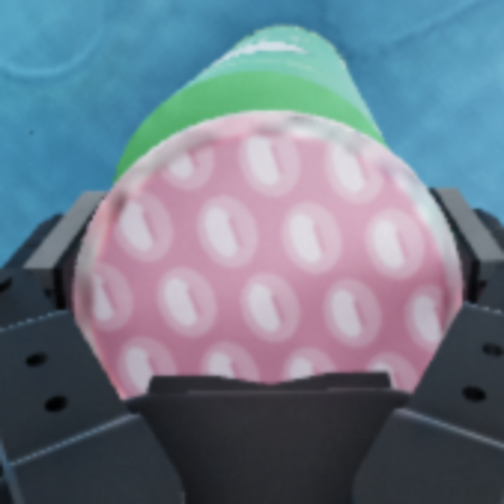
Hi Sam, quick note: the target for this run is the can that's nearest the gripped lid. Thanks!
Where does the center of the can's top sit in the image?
x=258, y=218
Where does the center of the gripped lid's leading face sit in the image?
x=270, y=298
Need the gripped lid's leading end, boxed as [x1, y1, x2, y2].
[79, 110, 458, 468]
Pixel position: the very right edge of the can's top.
x=405, y=236
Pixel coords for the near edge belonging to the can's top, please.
x=277, y=70
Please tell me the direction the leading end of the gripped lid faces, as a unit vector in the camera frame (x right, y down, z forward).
[-0.04, -0.16, 0.99]
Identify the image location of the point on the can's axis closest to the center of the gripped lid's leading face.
x=248, y=270
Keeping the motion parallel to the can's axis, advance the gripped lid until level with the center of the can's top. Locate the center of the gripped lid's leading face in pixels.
x=275, y=240
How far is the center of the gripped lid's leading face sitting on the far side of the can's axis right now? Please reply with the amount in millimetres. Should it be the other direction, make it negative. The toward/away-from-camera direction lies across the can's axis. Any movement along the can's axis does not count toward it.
4.7
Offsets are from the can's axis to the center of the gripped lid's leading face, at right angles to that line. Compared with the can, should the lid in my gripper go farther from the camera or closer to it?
It should go closer to the camera.
